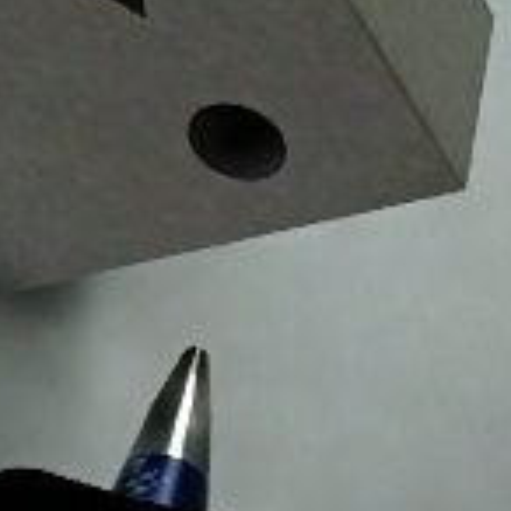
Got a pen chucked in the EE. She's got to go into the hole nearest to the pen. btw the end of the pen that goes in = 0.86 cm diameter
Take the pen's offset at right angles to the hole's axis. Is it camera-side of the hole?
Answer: Yes.

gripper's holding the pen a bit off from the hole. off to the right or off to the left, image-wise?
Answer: to the right

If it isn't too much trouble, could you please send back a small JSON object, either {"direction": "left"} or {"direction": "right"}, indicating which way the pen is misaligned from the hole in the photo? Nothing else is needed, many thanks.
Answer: {"direction": "right"}

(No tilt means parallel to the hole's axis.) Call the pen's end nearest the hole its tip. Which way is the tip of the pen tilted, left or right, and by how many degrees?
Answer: Left, 5 degrees

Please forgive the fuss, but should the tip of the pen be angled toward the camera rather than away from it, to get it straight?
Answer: Yes

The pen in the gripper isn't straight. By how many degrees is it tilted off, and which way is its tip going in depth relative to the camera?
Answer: 9°, tip away from the camera

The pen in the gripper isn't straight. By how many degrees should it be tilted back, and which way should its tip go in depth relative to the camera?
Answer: 9°, tip toward the camera
